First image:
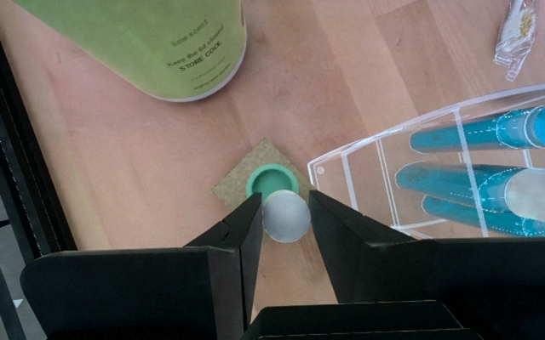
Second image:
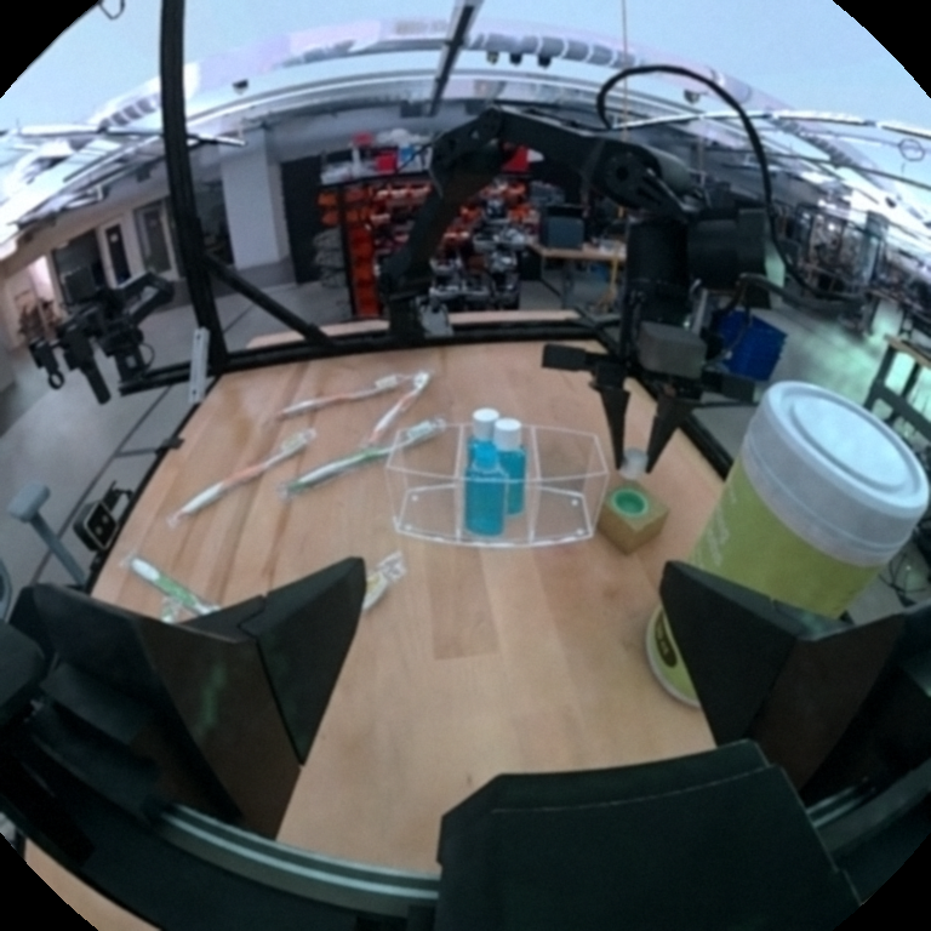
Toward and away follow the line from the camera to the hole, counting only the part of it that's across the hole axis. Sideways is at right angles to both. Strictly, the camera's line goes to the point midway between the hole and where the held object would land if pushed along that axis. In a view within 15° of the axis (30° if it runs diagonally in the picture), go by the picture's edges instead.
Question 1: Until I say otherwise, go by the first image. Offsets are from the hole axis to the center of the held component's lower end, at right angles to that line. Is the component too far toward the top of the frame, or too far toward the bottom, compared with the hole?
Too far toward the bottom
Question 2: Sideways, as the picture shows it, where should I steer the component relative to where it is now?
Further left
